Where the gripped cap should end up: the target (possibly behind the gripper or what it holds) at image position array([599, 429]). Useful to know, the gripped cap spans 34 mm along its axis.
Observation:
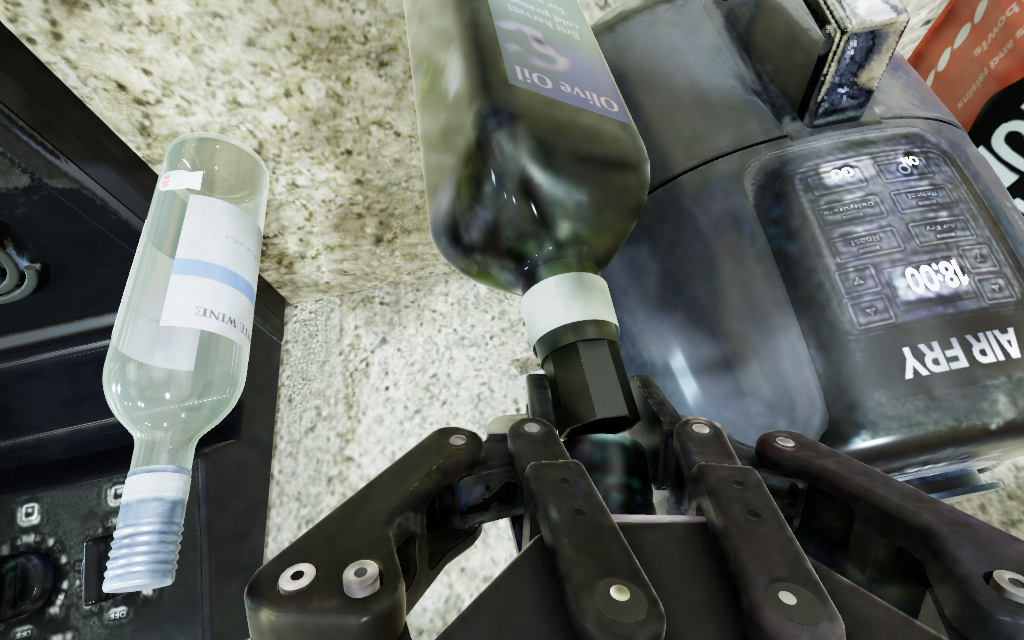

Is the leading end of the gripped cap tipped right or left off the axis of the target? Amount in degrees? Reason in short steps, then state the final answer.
Leading end at [595, 456]
10 mm back along its center line: [598, 488]
If it were straight, that would be at [603, 489]
The difference has a component of 4.4 px left
At about 3.33 px/mm, that's 4.4 / 3.33 = 1.3 mm
Its back end leans asin(1.3 / 10) = 7° that way, so its leading end points right
=> right, 7°
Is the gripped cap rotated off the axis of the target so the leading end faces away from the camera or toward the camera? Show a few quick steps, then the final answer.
Leading end at [595, 456]
10 mm back along its center line: [598, 488]
If it were straight, that would be at [603, 489]
The difference has a component of 1.1 px toward the camera
At about 0.55 px/mm, that's 1.1 / 0.55 = 2.0 mm
Its back end leans asin(2.0 / 10) = 12° that way, so its leading end points away from the camera
=> away
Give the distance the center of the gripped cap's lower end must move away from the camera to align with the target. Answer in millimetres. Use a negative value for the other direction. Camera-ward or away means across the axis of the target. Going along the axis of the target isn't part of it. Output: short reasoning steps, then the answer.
Leading end at [595, 456], target at [599, 429]
Gap along the axis ≈ 6.8 mm
Pushed straight on, it lands at [590, 435]
Its miss has a component of 3.7 px away from the camera
Scale that way ≈ 0.84 px/mm
Offset = 3.7 / 0.84 = 4.4 mm
=> -4.4
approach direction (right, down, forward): [-0.17, -0.85, 0.50]
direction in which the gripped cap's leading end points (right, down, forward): [0.01, -0.76, 0.65]
